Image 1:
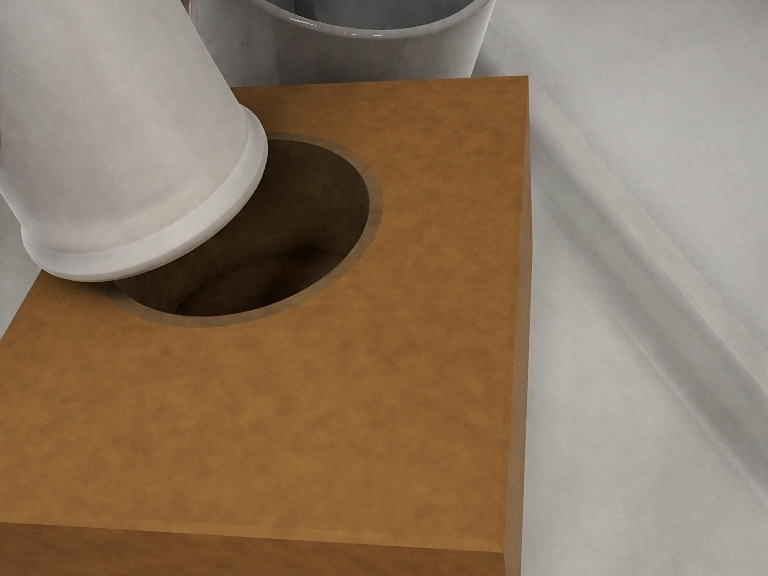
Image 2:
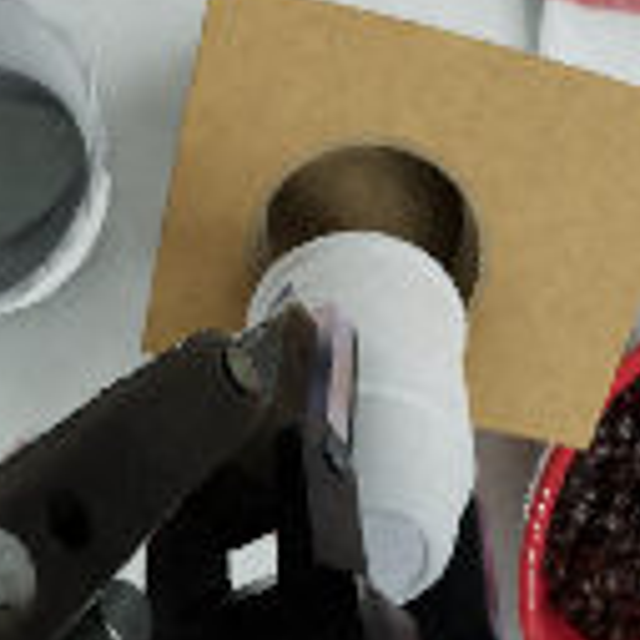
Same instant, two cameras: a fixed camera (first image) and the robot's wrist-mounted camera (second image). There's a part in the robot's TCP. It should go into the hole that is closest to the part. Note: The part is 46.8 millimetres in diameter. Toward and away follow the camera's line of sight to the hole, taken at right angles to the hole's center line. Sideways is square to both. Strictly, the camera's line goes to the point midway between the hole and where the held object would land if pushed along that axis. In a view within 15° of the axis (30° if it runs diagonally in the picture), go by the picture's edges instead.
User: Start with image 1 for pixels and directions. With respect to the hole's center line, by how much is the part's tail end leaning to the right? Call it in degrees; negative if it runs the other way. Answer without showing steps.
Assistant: -8

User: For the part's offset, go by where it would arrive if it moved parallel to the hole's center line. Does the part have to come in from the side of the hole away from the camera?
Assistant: Yes

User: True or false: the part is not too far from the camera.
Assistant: False

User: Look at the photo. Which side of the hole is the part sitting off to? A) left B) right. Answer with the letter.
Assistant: A
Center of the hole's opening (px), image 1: (237, 218)
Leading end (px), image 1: (148, 188)
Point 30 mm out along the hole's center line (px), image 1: (191, 77)
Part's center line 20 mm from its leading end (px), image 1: (92, 98)
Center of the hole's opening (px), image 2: (368, 256)
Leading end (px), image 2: (356, 330)
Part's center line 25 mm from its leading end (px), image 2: (359, 392)
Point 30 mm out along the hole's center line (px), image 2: (372, 298)
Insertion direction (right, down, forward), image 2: [0.02, -0.38, 0.93]
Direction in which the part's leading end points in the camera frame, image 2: [0.01, -0.51, 0.86]
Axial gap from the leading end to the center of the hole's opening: 8.1 mm
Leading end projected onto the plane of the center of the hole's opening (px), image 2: (355, 318)
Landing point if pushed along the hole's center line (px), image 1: (161, 222)

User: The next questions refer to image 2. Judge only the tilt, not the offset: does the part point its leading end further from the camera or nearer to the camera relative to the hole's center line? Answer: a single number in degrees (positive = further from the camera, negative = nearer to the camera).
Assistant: -9

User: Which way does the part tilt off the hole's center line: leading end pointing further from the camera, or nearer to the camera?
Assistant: Nearer
